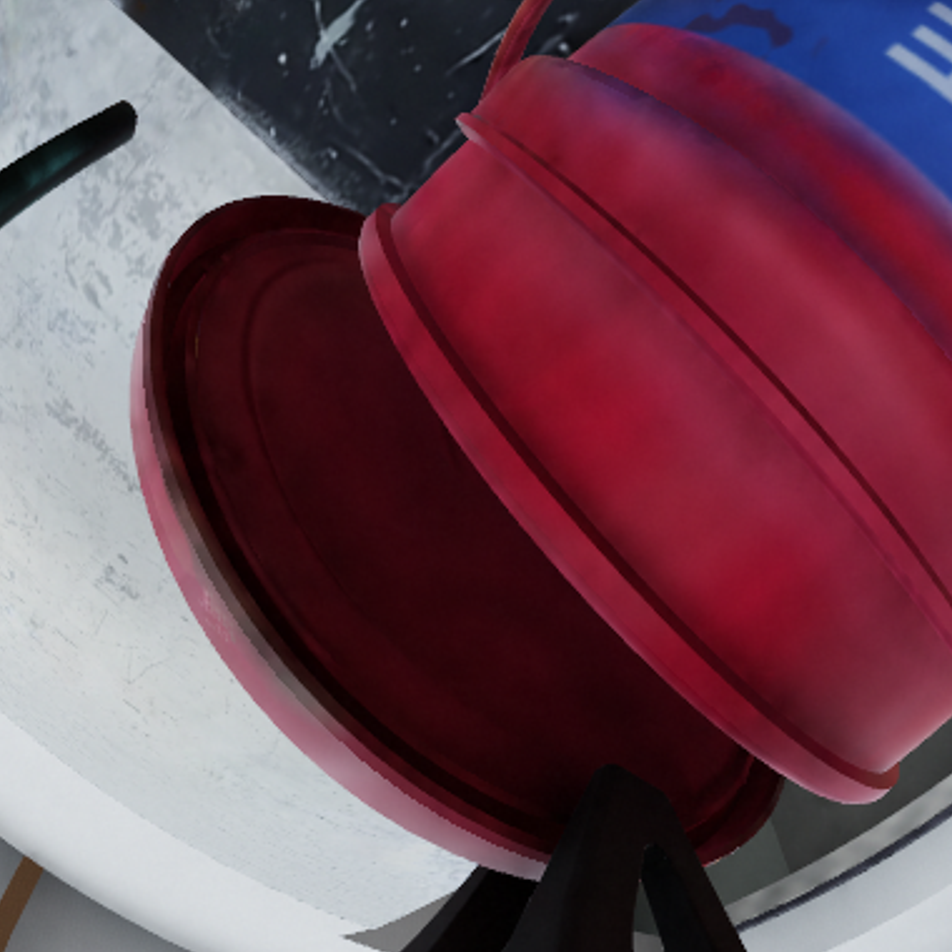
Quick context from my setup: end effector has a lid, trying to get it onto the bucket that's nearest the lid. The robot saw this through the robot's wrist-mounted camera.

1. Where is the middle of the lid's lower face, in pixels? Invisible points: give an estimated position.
(552, 459)

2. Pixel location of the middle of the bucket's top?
(657, 481)

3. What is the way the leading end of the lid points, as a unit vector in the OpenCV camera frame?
[0.68, -0.66, -0.32]

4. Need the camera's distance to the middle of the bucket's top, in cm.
16.7 cm

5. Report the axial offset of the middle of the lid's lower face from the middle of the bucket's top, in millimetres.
15

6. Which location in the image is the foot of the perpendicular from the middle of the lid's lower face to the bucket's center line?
(617, 516)

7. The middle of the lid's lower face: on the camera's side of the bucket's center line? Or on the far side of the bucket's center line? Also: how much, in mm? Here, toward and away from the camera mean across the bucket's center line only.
Unclear from this view: somewhere between 15 mm to the camera's side and 2 mm to the far side. I'd look again from closer, or from another side.

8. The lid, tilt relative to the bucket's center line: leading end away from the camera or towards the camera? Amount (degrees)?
6 degrees towards

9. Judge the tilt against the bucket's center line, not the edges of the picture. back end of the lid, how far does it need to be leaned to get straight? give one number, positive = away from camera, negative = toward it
-6°
